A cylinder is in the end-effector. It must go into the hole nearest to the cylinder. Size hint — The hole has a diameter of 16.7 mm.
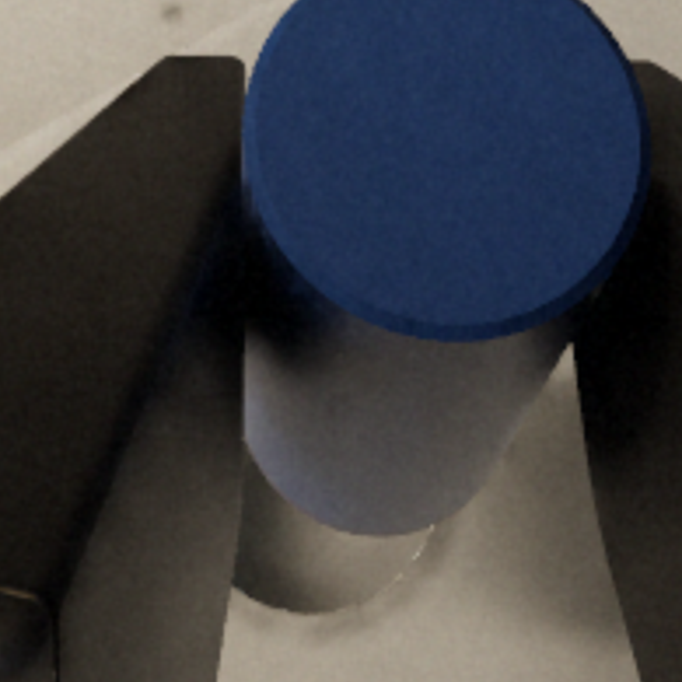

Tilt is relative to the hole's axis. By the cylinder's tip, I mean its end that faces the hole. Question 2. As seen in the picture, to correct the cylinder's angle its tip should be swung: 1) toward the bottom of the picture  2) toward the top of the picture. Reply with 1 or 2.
1
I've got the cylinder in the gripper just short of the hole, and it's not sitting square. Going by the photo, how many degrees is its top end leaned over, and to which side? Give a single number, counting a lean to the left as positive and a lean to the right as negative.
-6°
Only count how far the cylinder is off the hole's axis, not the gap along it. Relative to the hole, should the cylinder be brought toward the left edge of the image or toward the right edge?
It should be brought toward the left edge.
